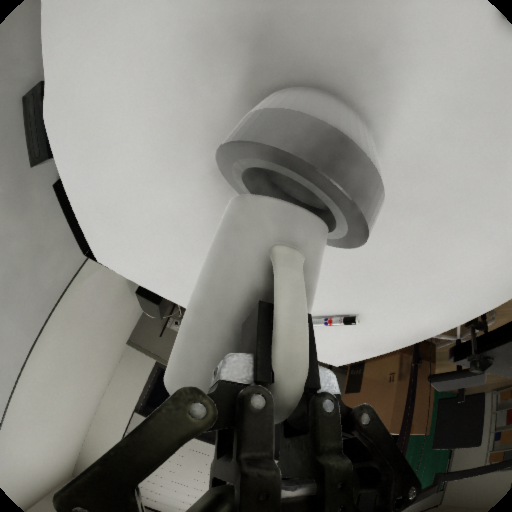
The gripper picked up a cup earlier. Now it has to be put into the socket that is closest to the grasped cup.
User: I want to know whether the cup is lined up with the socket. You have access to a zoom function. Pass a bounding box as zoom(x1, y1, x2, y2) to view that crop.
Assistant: zoom(70, 130, 370, 430)
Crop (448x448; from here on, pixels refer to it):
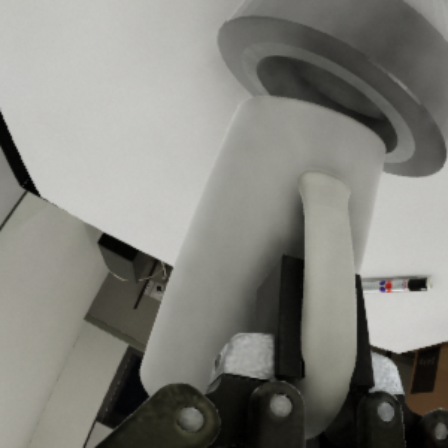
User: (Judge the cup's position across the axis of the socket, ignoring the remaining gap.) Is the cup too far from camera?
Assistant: Yes
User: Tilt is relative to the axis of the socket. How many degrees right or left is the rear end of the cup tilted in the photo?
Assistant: 14° right.
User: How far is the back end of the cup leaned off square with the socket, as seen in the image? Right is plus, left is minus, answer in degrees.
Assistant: 14°
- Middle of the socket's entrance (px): [324, 109]
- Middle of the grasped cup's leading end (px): [311, 130]
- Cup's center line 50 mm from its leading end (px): [278, 236]
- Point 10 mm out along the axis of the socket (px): [313, 126]
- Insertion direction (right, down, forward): [0.52, -0.85, 0.10]
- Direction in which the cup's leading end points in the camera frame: [0.30, -0.95, 0.10]
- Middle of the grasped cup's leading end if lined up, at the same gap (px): [312, 128]
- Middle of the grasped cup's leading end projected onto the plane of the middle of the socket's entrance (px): [323, 111]
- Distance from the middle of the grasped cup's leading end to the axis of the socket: 3.1 mm
